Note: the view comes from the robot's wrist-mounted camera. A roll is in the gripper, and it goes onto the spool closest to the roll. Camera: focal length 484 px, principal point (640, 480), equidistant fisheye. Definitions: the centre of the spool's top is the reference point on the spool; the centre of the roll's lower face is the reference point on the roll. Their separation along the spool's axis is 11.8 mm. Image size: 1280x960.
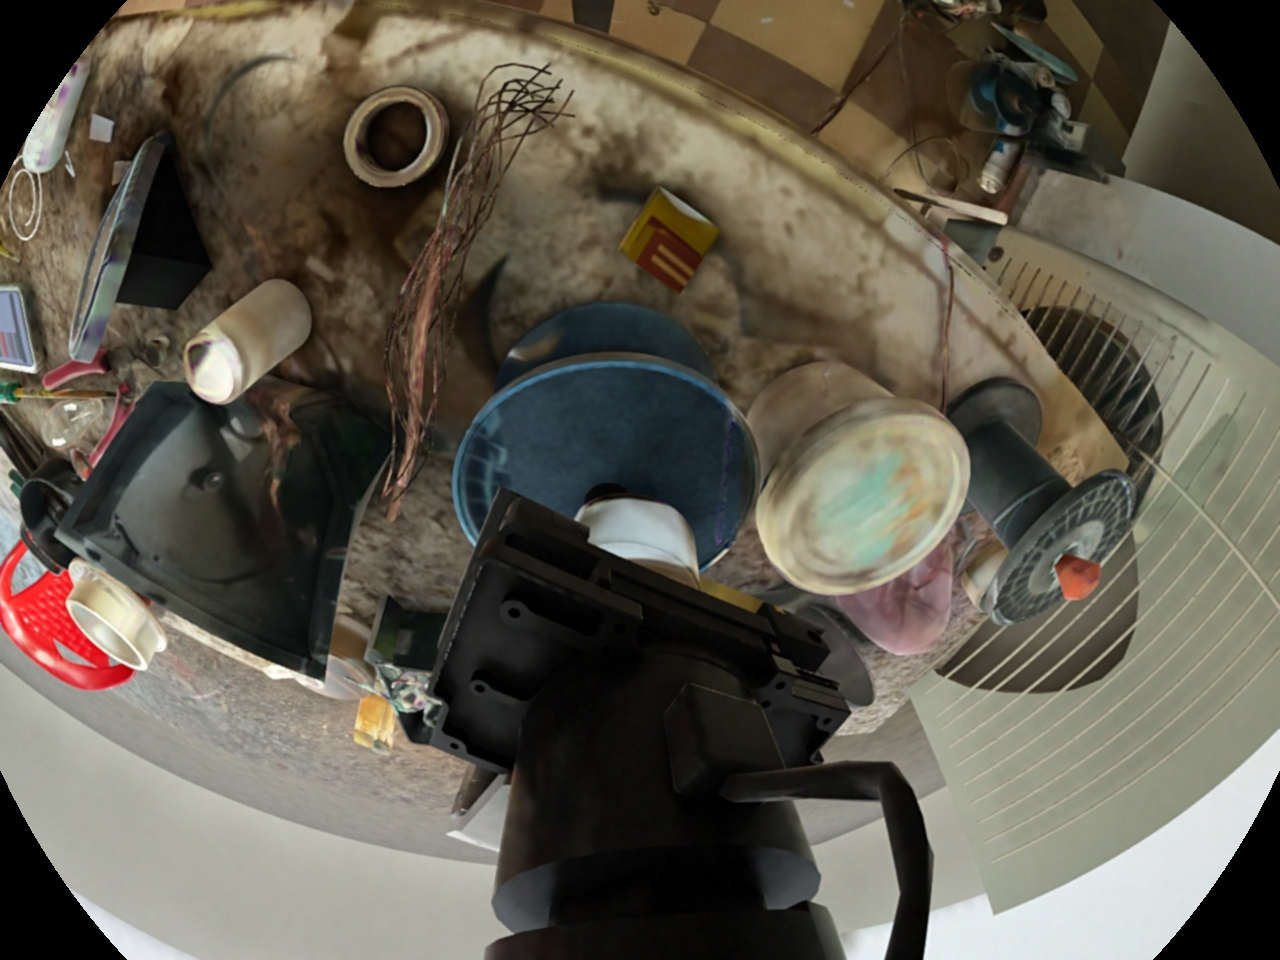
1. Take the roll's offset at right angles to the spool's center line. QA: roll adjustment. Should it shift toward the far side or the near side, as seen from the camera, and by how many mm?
Near side, 13 mm
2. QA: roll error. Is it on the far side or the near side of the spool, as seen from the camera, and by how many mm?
Far side, 13 mm
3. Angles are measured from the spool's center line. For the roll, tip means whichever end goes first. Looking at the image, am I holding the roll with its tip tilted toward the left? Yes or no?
No
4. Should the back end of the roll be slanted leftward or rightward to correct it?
It should be slanted rightward.
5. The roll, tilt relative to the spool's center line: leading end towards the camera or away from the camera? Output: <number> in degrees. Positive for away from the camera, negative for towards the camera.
3
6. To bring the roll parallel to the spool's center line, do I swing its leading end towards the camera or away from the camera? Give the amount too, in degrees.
Towards, 3°
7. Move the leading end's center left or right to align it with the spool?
Left
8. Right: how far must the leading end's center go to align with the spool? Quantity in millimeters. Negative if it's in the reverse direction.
-8
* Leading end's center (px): (632, 541)
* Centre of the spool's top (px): (609, 501)
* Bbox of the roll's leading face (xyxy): [571, 491, 695, 583]
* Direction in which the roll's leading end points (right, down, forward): [0.13, -0.59, 0.80]
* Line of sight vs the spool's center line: 41°
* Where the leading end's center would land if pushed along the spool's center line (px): (629, 522)
